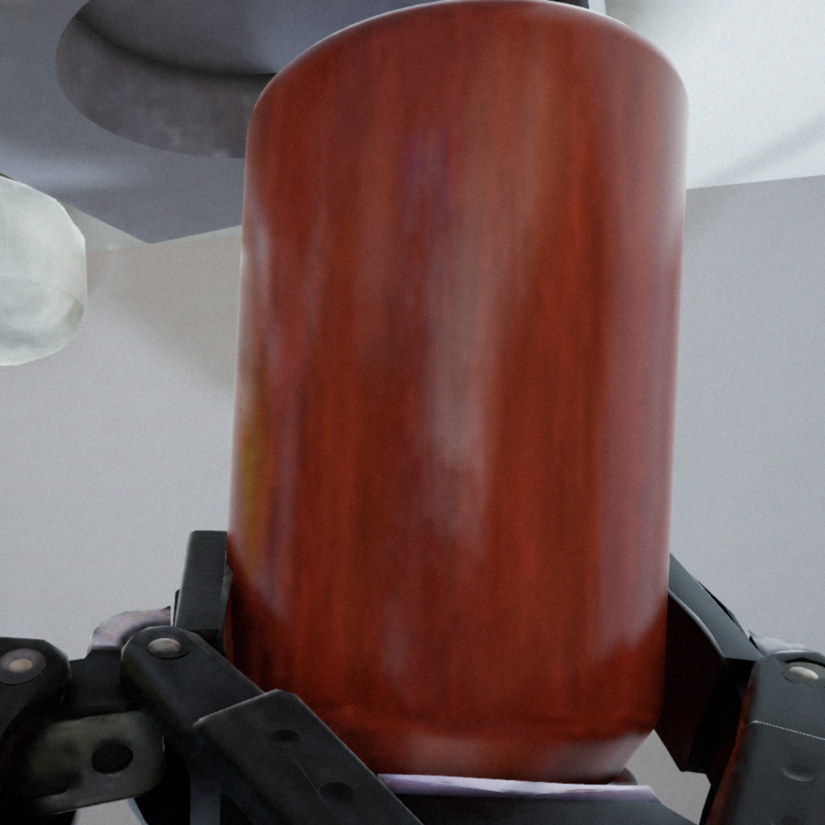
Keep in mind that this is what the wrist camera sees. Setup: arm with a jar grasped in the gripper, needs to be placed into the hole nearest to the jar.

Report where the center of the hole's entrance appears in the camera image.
[268, 73]
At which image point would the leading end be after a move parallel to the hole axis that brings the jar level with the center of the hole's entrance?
[454, 54]
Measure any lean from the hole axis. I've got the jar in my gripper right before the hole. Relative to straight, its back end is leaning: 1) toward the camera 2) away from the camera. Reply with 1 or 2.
1
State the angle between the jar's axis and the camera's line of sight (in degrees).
62.5
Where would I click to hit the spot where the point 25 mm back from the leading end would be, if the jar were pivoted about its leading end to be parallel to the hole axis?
[462, 270]
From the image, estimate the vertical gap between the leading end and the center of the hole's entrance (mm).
11.3
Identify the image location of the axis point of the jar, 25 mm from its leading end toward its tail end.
[450, 267]
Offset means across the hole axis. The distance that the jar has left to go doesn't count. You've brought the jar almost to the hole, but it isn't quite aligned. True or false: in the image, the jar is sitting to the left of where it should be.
False
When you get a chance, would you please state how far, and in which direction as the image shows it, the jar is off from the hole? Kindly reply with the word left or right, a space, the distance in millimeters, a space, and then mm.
right 31.9 mm
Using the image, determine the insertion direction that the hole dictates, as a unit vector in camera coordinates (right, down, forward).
[-0.06, -1.00, -0.07]
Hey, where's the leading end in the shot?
[457, 122]
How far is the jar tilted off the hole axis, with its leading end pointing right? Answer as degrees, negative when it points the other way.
5.3
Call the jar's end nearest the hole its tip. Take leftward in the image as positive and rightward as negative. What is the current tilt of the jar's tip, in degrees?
-5.3°
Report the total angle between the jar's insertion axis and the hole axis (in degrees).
7.4
